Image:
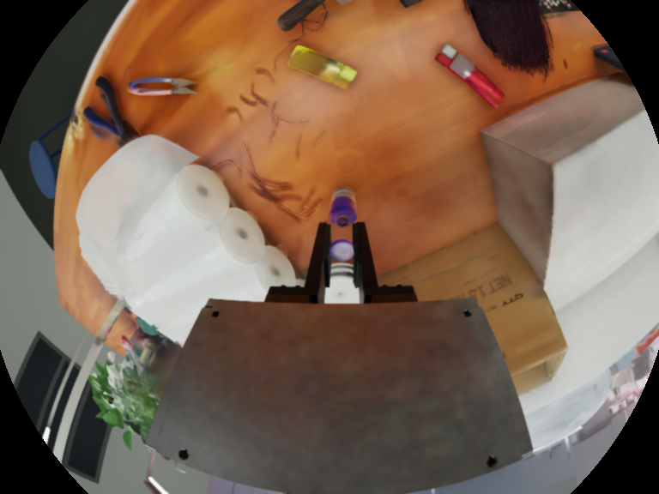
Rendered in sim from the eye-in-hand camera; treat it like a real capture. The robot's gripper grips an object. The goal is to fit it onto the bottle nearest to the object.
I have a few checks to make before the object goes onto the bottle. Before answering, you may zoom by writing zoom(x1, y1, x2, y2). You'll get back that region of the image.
zoom(280, 190, 380, 290)
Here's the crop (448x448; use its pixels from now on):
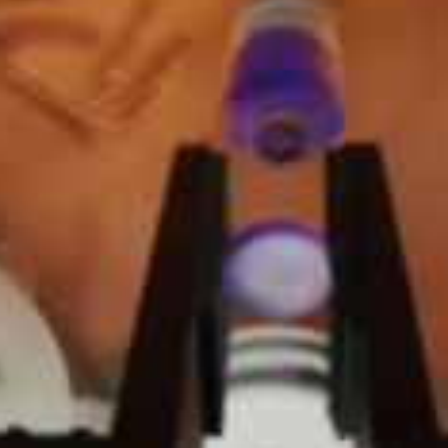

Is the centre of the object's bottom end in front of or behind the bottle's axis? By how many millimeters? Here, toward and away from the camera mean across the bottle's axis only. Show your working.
Leading end at [277, 258], bottle at [281, 141]
Gap along the axis ≈ 41.2 mm
Pushed straight on, it lands at [281, 122]
Its miss has a component of 19.6 px toward the viewer
Scale that way ≈ 4.26 px/mm
Offset = 19.6 / 4.26 = 4.6 mm
=> In front, 4.6 mm

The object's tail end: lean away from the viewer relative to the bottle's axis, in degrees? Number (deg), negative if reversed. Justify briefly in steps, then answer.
Leading end at [277, 258]
10 mm back along its center line: [277, 294]
If it were straight, that would be at [276, 299]
The difference has a component of 4.9 px toward the viewer
At about 4.73 px/mm, that's 4.9 / 4.73 = 1.0 mm
Its tail end leans asin(1.0 / 10) = 6° that way, so its leading end points away from the viewer
=> -6

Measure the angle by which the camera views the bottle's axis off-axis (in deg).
34°

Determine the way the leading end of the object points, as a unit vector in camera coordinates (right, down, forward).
[0.05, -0.56, 0.83]

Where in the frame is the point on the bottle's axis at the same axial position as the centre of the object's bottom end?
[276, 279]

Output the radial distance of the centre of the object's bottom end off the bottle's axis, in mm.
4.6 mm
